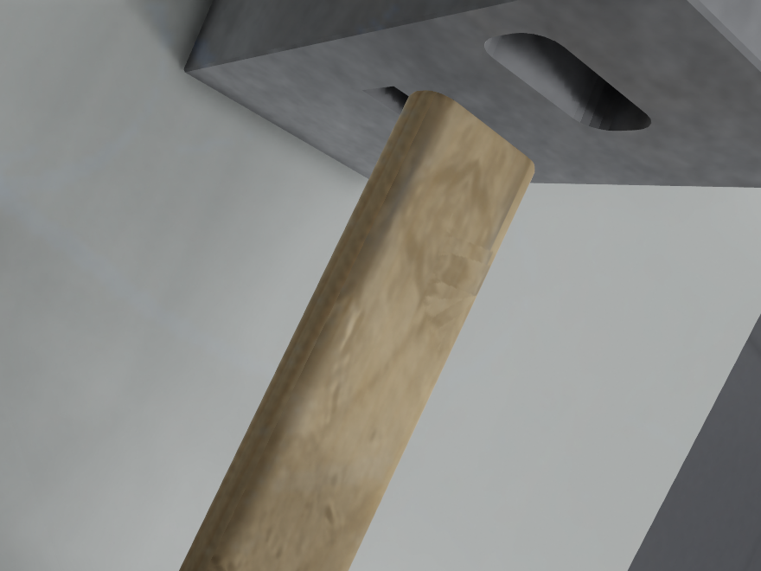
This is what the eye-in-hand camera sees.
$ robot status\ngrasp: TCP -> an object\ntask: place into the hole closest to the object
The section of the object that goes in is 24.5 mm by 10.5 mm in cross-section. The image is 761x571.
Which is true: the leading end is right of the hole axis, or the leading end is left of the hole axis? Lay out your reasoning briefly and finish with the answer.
Leading end at (476, 129), hole at (568, 85)
Gap along the axis ≈ 10.5 mm
Pushed straight in, it lands at (499, 69)
Its miss has a component of 70.3 px left
Scale that way ≈ 6.36 px/mm
Offset = 70.3 / 6.36 = 11.1 mm
Answer: left
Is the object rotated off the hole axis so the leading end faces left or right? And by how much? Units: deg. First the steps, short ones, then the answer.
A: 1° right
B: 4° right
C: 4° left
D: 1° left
Leading end at (476, 129)
50 mm back along its center line: (339, 415)
If it were straight, that would be at (360, 424)
The difference has a component of 22.0 px left
At about 6.49 px/mm, that's 22.0 / 6.49 = 3.4 mm
Its rear end leans asin(3.4 / 50) = 4° that way, so its leading end points right
Answer: B
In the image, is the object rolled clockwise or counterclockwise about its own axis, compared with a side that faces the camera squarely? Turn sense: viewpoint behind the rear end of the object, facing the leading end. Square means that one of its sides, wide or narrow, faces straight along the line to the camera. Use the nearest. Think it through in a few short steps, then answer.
Across its leading end, its midline runs from (421, 87) to (526, 167)
Square to the camera, that would run from (406, 95) to (545, 162)
So it's rolled about 33° clockwise
Answer: clockwise
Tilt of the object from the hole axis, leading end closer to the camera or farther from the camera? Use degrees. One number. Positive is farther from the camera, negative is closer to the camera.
0
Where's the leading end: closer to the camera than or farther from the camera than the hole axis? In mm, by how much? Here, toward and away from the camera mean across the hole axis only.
farther, 3.8 mm
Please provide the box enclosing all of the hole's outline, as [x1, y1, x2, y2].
[470, 28, 664, 132]
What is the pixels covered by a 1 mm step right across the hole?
6.5
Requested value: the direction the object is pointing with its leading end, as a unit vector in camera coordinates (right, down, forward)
[0.43, -0.90, 0.09]
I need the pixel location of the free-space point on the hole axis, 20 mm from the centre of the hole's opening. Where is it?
(523, 203)
